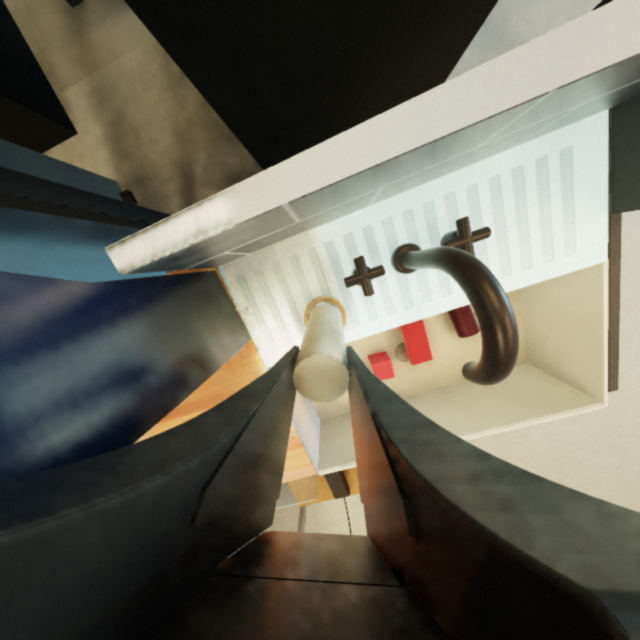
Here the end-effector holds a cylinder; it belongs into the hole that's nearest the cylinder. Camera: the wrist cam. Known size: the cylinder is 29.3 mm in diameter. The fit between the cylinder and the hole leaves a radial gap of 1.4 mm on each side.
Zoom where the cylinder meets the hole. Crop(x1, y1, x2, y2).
crop(270, 280, 390, 400)
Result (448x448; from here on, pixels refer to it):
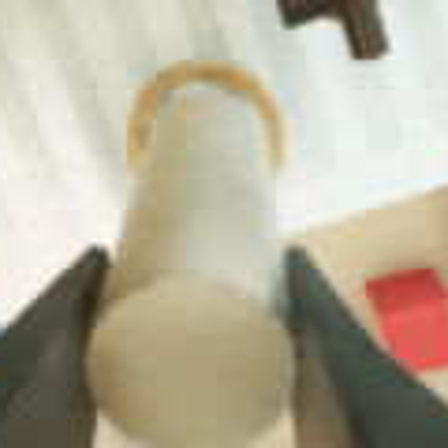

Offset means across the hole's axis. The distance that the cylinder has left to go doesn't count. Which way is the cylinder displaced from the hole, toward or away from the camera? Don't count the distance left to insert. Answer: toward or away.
toward

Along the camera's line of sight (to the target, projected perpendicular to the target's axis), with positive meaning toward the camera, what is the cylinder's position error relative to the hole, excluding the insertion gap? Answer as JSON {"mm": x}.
{"mm": 1.8}

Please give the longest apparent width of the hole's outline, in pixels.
129 px

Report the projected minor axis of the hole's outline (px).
123 px

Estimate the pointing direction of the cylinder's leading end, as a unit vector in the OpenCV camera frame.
[0.05, -0.35, 0.94]

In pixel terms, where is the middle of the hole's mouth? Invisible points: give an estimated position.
x=205, y=146

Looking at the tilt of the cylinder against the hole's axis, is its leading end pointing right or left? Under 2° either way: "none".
none

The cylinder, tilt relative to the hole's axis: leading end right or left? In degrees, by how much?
0°

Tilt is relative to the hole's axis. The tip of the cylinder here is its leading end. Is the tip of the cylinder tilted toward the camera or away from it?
toward

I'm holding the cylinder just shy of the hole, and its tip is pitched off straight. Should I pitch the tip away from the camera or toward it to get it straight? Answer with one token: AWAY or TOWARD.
AWAY

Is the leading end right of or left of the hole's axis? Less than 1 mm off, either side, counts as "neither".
neither

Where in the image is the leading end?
x=206, y=147

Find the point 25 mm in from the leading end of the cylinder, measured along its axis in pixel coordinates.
x=204, y=188

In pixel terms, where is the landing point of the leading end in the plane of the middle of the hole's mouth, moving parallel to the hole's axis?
x=207, y=139

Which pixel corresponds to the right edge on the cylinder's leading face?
x=267, y=150

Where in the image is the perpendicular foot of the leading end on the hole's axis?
x=205, y=154

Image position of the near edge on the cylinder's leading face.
x=209, y=89
